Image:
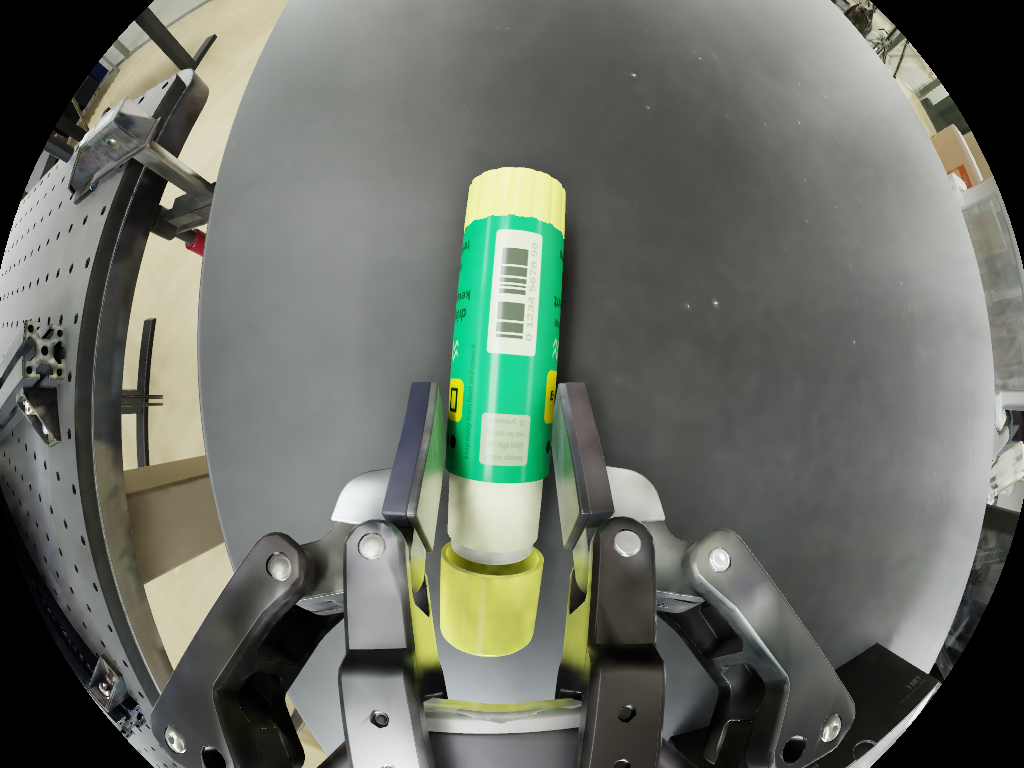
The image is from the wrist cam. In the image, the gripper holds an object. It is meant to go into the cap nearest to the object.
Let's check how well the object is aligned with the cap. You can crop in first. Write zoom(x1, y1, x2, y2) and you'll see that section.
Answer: zoom(320, 200, 740, 620)
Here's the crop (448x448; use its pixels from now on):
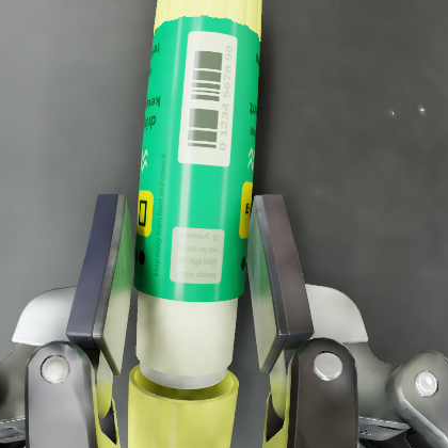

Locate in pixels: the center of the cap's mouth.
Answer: (184, 377)

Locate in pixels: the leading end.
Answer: (183, 370)

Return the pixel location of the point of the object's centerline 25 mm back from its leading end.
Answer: (188, 287)

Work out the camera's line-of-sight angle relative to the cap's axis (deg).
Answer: 65

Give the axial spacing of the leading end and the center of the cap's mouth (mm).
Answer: 1.3

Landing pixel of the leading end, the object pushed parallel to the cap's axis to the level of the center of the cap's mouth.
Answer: (182, 374)

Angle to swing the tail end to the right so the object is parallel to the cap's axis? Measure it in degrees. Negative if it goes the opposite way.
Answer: 1

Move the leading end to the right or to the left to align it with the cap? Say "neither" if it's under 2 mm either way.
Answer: neither

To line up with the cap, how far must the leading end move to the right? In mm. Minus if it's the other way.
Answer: 0.4

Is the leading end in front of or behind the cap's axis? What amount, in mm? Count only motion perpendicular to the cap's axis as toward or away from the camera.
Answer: 2.5 mm behind

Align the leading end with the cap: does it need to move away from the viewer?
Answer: No

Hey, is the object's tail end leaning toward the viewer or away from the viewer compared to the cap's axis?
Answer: Toward

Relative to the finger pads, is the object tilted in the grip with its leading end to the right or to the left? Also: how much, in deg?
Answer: 4 degrees left
